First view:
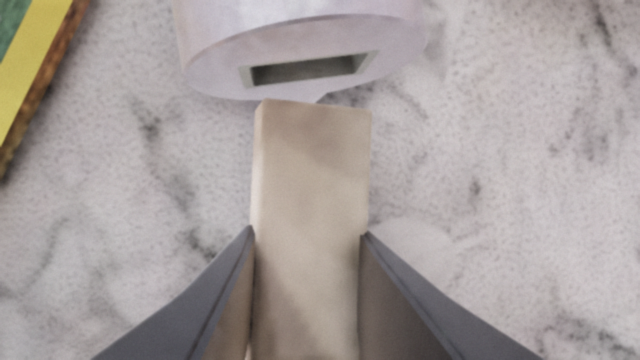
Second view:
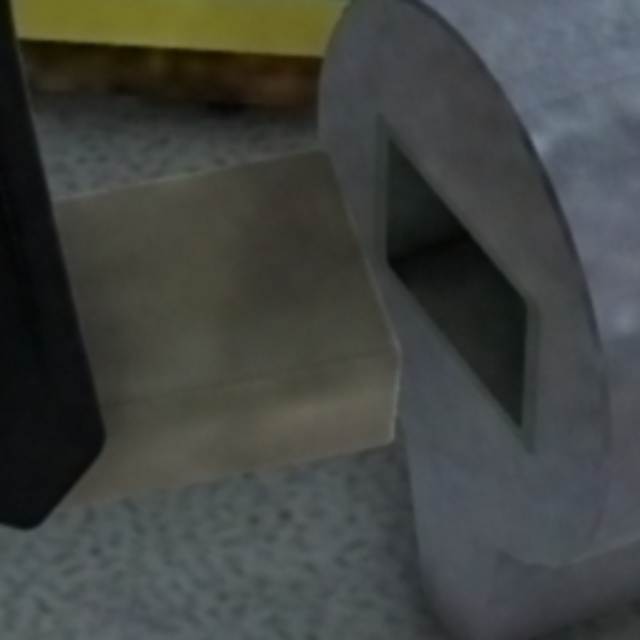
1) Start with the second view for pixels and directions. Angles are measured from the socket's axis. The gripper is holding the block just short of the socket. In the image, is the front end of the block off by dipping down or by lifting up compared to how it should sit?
down

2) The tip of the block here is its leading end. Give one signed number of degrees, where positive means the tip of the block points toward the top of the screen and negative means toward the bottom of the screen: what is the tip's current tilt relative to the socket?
-8

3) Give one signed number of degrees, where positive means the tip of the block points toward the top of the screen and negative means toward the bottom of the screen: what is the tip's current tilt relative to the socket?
-8

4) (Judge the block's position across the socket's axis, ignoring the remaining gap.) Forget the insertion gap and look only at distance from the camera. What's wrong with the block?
Too close to the camera.

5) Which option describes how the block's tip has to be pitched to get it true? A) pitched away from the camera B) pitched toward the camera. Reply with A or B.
A

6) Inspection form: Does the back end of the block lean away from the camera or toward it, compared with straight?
The back end leans 9° away from the camera.

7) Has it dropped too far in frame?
No
